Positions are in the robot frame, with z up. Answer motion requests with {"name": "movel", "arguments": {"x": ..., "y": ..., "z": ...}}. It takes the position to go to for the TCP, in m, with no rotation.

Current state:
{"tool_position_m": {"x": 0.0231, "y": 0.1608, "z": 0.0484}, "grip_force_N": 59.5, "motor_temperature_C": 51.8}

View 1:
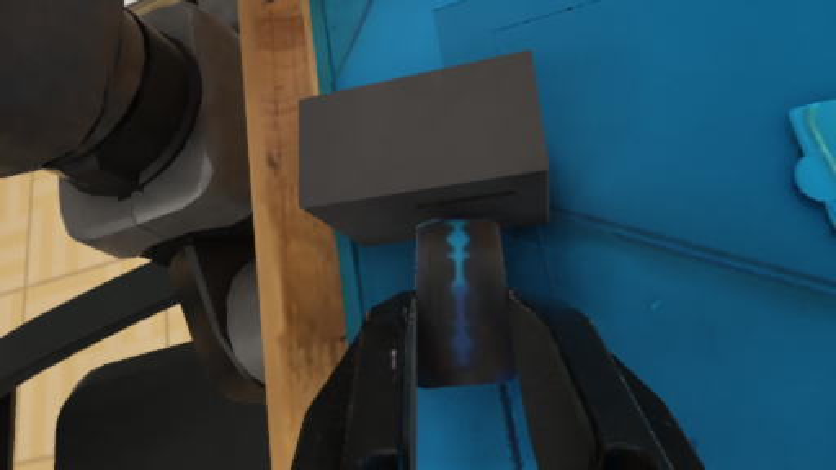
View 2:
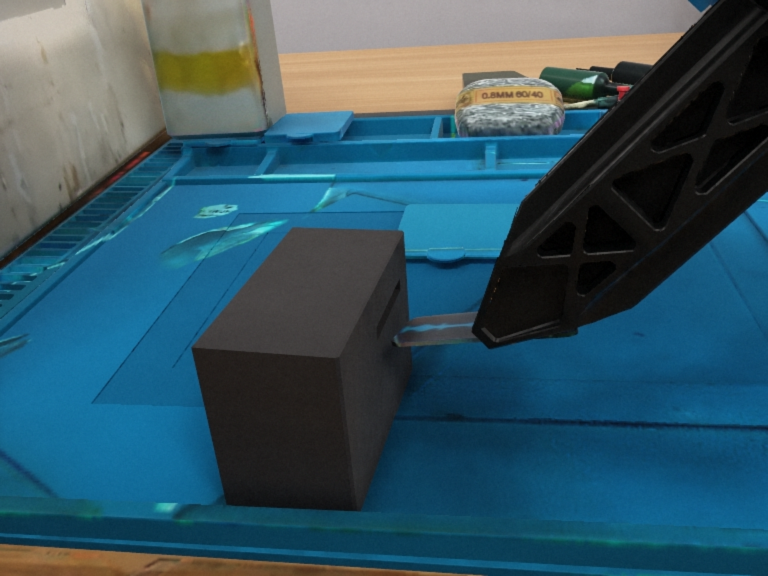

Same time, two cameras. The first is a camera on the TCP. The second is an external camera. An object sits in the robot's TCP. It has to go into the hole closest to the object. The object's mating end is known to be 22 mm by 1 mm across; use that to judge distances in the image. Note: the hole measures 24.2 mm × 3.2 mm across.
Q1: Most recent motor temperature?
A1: 51.8 C
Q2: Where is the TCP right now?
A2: {"x": 0.0231, "y": 0.1608, "z": 0.0484}
